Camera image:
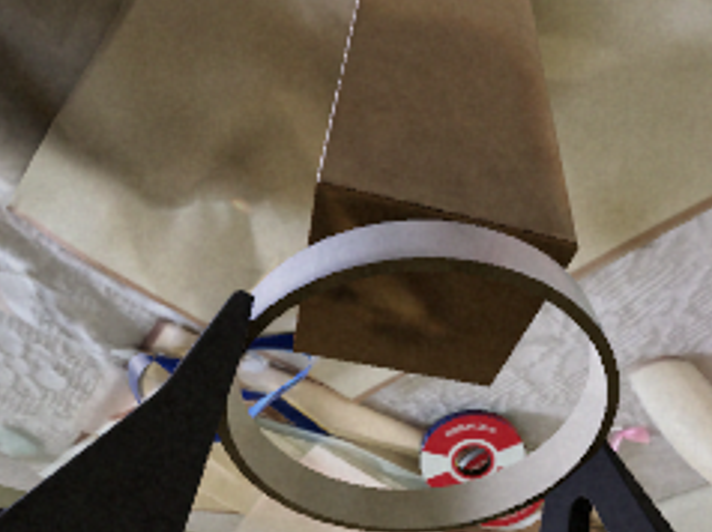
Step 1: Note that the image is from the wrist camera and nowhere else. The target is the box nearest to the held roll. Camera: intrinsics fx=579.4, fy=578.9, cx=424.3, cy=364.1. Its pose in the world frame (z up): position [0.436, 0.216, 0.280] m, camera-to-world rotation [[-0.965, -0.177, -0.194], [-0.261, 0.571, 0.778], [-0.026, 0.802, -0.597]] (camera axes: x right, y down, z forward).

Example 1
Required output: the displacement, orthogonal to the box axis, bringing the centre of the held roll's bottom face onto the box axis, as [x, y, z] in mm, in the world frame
[-2.5, 11.2, 0.0]

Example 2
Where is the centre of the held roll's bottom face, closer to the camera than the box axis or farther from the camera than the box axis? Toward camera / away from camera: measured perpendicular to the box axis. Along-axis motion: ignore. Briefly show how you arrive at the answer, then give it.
Leading end at (417, 387), box at (419, 306)
Gap along the axis ≈ 34.1 mm
Pushed straight on, it lands at (421, 275)
Its miss has a component of 30.7 px closer to the camera
Scale that way ≈ 2.68 px/mm
Offset = 30.7 / 2.68 = 11.5 mm
=> Closer

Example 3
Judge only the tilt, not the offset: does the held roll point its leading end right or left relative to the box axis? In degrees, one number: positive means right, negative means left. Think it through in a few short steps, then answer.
Leading end at (417, 387)
10 mm back along its center line: (419, 421)
If it were straight, that would be at (415, 427)
The difference has a component of 3.9 px right
At about 4.86 px/mm, that's 3.9 / 4.86 = 0.8 mm
Its tail end leans asin(0.8 / 10) = 5° that way, so its leading end points left
=> -5

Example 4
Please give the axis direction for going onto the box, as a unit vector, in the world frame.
[0.00, 0.00, -1.00]

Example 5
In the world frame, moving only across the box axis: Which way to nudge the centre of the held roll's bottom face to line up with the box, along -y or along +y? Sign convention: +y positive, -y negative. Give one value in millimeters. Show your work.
Move right ≈ -0.2 mm, along [-0.97, -0.23, 0.00]
Move farther from the camera ≈ 11.5 mm, along [-0.23, 0.97, 0.00]
y: -0.2 × -0.23 + 11.5 × 0.97 = 11.2 mm
=> +11.2

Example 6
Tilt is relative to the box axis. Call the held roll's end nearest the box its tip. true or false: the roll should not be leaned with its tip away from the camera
true

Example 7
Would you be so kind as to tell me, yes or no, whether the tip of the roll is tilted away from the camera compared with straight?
Yes
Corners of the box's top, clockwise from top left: (315, 185), (580, 248), (490, 388), (291, 352)
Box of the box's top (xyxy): [291, 185, 580, 388]
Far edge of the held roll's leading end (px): (414, 494)
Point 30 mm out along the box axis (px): (415, 400)
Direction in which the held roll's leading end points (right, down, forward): [-0.06, -0.68, 0.73]
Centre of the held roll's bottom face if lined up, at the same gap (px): (415, 414)
